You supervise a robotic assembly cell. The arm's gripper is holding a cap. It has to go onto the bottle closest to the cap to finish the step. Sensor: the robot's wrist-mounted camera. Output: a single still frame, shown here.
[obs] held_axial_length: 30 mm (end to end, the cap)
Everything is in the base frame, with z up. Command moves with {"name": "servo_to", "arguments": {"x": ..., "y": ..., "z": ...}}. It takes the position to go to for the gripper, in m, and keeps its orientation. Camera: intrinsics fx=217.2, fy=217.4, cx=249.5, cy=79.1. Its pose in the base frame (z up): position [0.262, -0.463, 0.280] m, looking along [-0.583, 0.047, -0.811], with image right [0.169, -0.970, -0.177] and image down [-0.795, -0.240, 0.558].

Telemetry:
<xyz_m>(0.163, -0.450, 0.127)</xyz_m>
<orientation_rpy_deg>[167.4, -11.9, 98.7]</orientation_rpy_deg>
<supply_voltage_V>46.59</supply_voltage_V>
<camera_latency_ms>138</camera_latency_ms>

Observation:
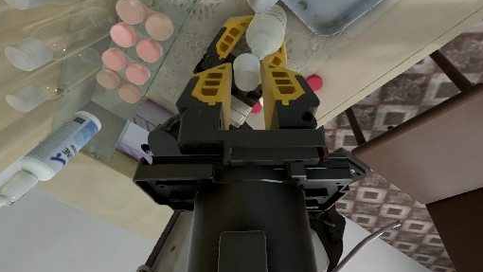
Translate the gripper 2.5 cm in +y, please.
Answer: {"name": "servo_to", "arguments": {"x": 0.163, "y": -0.425, "z": 0.127}}
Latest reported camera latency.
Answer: 138 ms
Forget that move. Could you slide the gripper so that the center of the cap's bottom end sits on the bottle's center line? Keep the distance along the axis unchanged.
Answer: {"name": "servo_to", "arguments": {"x": 0.166, "y": -0.458, "z": 0.127}}
